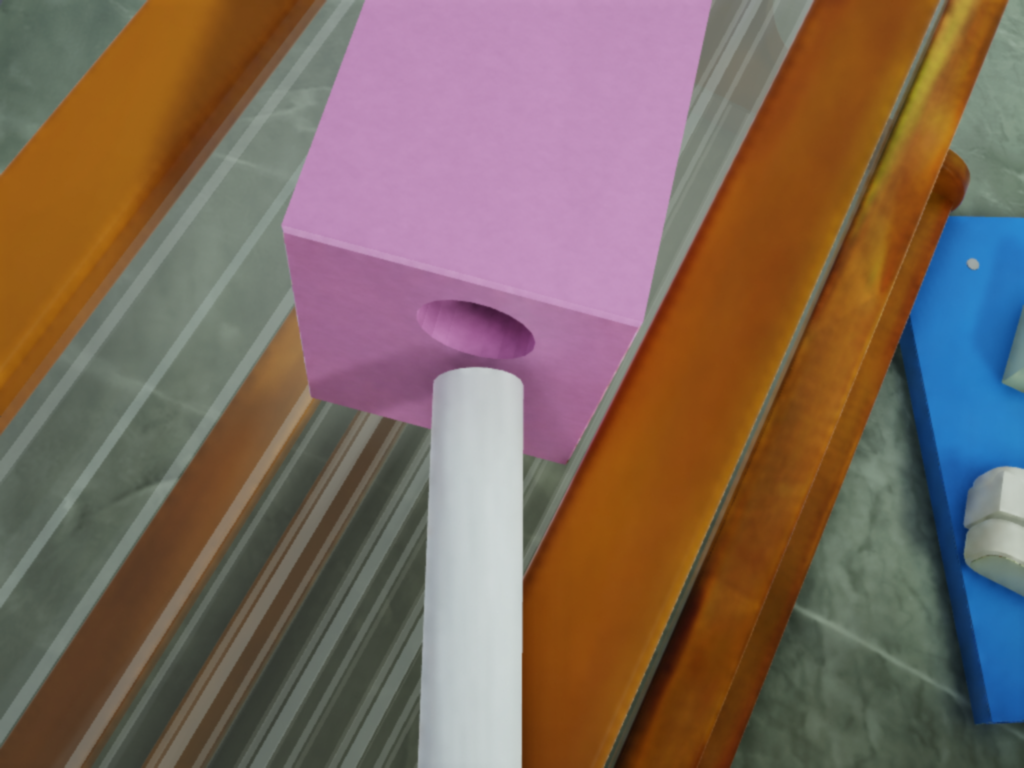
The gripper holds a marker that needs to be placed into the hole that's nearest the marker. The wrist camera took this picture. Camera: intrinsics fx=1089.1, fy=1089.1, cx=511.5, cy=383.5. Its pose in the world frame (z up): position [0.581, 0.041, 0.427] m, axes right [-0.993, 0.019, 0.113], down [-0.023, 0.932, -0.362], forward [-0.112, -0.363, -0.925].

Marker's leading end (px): (478, 385)
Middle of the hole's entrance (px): (475, 330)
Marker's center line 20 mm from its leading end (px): (474, 571)
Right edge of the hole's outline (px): (534, 347)
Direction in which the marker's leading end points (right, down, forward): [0.01, -0.92, 0.39]
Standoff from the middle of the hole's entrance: 3.5 mm
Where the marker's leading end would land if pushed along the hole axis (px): (486, 356)

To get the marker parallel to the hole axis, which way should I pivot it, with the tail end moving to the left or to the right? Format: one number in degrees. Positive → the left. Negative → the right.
13

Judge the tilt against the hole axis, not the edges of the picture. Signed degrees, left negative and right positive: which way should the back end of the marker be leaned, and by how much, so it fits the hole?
-13°

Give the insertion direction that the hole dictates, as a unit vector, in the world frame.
[-0.25, -0.97, 0.00]

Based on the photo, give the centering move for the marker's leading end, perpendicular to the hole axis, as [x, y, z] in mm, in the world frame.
[1.6, -0.4, 5.6]

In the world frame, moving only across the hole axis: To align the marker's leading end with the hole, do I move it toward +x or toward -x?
+x

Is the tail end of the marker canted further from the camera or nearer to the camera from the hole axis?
Nearer

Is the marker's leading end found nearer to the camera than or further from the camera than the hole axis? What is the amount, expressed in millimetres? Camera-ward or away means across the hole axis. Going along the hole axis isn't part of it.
Further, 5.6 mm

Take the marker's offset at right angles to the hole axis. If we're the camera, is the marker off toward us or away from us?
away from us

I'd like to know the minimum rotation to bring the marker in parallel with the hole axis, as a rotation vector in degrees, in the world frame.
[-2, 0, -13]

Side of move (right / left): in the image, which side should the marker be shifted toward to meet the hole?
Left
